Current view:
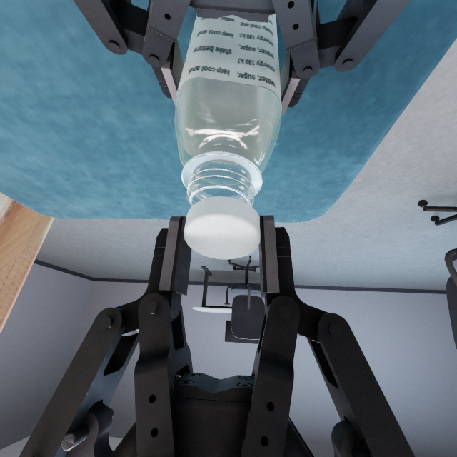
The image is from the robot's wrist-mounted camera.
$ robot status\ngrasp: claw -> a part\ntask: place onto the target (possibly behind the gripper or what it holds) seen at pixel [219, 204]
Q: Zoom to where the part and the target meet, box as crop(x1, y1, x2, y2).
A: crop(160, 150, 280, 270)
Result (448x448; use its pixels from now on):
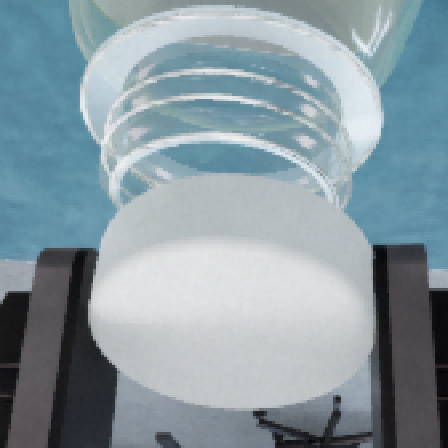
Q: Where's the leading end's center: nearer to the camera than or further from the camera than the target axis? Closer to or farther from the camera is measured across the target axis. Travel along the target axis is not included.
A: further
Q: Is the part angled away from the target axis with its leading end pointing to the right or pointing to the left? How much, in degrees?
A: 1° right
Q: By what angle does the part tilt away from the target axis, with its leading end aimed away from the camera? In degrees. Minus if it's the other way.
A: 13
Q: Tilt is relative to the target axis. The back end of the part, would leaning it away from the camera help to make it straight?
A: Yes
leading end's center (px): [237, 273]
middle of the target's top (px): [223, 204]
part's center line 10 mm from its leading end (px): [232, 330]
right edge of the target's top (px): [339, 213]
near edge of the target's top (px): [228, 134]
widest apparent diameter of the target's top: 231 px
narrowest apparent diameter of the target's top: 119 px
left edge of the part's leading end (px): [100, 260]
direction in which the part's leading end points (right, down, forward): [0.05, -0.79, 0.62]
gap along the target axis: 7.8 mm
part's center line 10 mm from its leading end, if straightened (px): [232, 338]
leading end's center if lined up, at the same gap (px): [219, 252]
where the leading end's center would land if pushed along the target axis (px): [240, 225]
